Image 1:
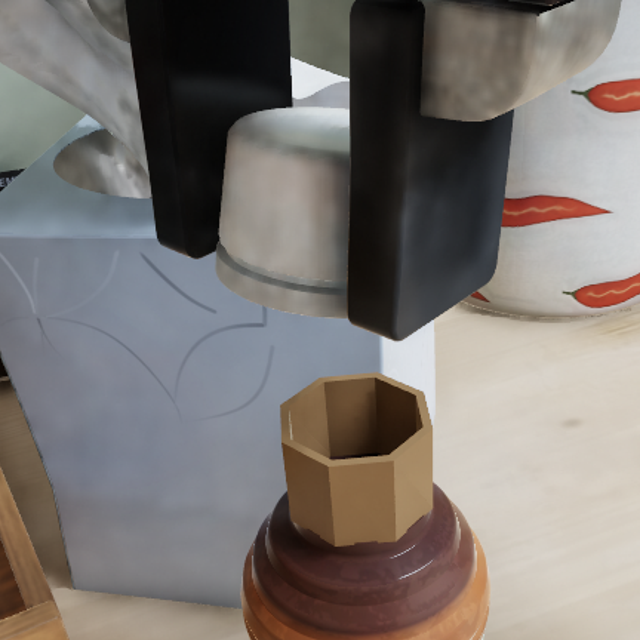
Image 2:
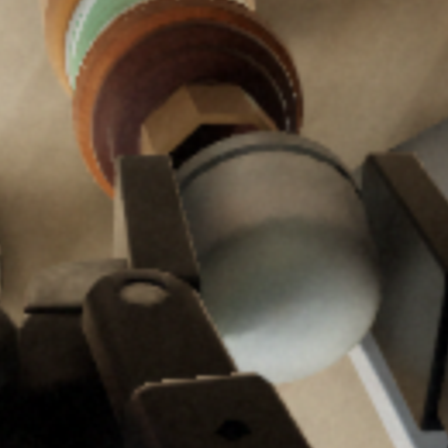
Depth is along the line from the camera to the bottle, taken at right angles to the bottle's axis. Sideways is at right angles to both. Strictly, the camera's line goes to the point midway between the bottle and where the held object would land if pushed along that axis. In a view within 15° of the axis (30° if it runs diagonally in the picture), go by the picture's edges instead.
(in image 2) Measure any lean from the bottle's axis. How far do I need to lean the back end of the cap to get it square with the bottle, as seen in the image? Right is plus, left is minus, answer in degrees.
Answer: 6.5°
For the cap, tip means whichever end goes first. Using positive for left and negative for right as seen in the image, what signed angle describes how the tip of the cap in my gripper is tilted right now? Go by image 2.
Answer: -6.5°
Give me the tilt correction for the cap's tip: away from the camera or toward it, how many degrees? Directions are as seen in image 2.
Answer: Away from the camera, 9.7°
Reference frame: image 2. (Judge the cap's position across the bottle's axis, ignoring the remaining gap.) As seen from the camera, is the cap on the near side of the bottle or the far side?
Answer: near
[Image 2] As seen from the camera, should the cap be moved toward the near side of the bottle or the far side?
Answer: far
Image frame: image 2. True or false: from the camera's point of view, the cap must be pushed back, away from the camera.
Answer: True
